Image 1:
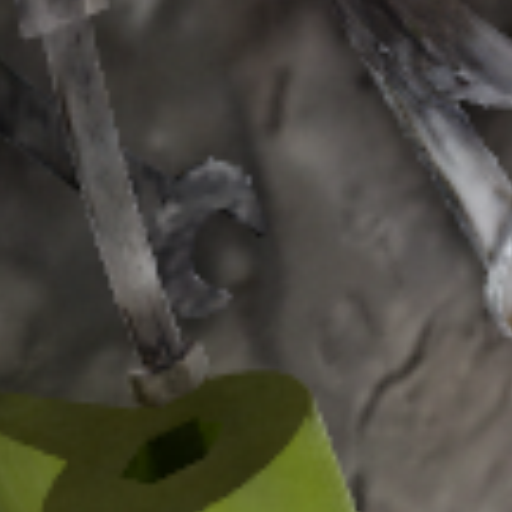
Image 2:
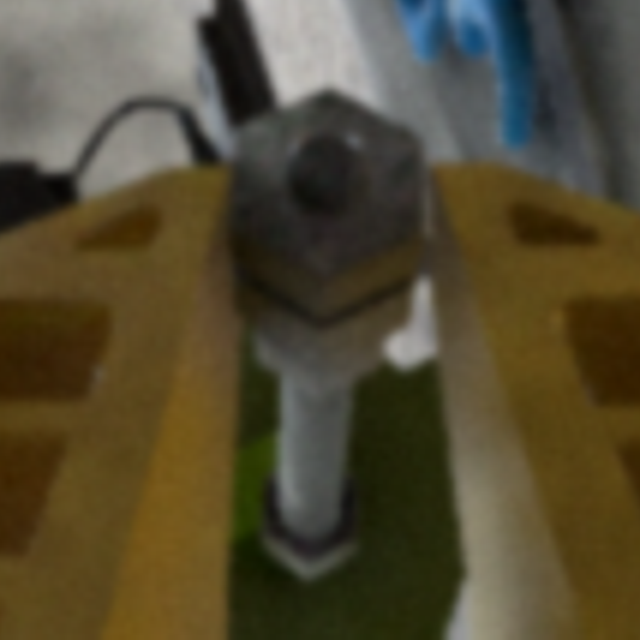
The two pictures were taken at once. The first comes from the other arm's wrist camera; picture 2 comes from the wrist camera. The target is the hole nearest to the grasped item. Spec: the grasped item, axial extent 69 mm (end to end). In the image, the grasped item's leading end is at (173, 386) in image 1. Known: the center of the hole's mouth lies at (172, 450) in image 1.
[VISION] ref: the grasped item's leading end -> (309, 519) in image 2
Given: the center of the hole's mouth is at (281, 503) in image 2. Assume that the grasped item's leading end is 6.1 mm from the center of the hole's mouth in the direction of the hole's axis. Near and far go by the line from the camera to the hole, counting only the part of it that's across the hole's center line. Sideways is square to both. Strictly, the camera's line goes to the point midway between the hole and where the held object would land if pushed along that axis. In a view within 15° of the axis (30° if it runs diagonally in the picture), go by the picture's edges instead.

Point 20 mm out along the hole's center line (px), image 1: (115, 295)
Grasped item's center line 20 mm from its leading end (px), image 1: (118, 231)
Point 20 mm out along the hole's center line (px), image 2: (281, 435)
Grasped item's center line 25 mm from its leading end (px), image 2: (314, 422)
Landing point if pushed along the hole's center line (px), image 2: (308, 538)
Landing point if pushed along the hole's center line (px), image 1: (190, 431)
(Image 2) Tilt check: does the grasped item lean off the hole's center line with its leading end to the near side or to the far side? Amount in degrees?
1° to the near side
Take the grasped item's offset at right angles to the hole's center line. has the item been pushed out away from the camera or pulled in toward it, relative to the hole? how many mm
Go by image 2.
pulled in toward the camera, 3.2 mm
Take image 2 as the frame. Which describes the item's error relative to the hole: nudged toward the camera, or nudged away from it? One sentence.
It's nudged toward the camera.
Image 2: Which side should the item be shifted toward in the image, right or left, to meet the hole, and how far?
Left, 3.1 mm
